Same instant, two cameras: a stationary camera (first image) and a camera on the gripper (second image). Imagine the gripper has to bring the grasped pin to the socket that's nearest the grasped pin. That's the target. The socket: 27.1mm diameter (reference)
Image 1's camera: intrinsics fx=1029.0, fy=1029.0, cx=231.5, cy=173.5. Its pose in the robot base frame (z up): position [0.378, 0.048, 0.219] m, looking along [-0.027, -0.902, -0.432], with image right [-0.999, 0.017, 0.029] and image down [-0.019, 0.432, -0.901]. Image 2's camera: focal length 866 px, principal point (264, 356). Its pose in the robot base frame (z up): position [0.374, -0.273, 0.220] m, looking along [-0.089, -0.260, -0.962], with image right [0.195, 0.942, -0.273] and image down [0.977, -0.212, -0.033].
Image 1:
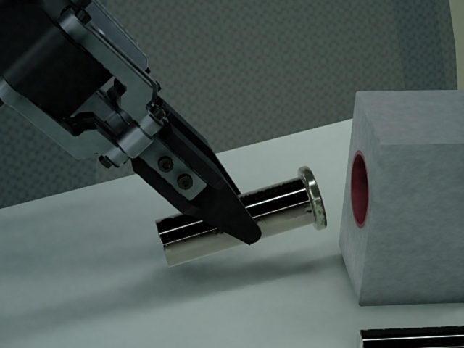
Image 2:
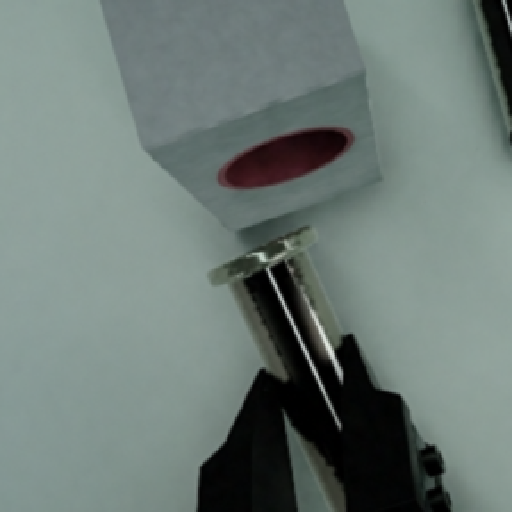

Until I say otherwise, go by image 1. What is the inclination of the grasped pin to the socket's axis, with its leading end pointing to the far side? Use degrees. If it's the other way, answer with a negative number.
-3

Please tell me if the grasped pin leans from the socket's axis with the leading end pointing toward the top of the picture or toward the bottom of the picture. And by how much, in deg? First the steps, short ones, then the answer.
Leading end at (317, 196)
50 mm back along its center line: (197, 232)
If it were straight, that would be at (192, 199)
The difference has a component of 33.5 px toward the bottom of the picture
At about 2.53 px/mm, that's 33.5 / 2.53 = 13.2 mm
Its rear end leans asin(13.2 / 50) = 15° that way, so its leading end points toward the top of the picture
=> 15° up

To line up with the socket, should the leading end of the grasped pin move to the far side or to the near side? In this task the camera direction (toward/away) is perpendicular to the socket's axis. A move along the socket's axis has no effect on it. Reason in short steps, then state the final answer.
Image 1: leading end at (317, 196), socket at (359, 189)
Image 2: leading end at (257, 247), socket at (285, 159)
Let g be the gap along the axis, d the offset away from image 1's camera, and s the offset downward in image 1
s ≈ 2.5 mm
In image 1 it looks 16.9 mm out along the axis: 0.97 g + 0.23 d = 16.9
In image 2 it looks -11.7 mm across the axis (right is positive): -0.81 d + 0.59 s = -11.7
Solving: g = 13.6 mm, d = 16.3 mm
=> Near side

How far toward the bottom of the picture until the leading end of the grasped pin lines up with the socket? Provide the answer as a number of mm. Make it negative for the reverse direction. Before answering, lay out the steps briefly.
Leading end at (317, 196), socket at (359, 189)
Gap along the axis ≈ 13.5 mm
Pushed straight in, it lands at (350, 195)
Its miss has a component of 6.4 px toward the bottom of the picture
Scale that way ≈ 2.54 px/mm
Offset = 6.4 / 2.54 = 2.5 mm
=> -2.5
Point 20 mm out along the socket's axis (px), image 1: (308, 190)
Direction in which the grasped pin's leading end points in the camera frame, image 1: [0.96, -0.29, 0.06]
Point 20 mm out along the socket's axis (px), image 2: (312, 248)
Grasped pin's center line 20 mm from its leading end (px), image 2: (294, 328)
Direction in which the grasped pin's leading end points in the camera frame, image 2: [-0.41, -0.90, -0.12]
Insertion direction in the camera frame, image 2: [-0.28, -0.95, 0.11]
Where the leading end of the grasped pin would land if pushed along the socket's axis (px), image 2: (241, 191)
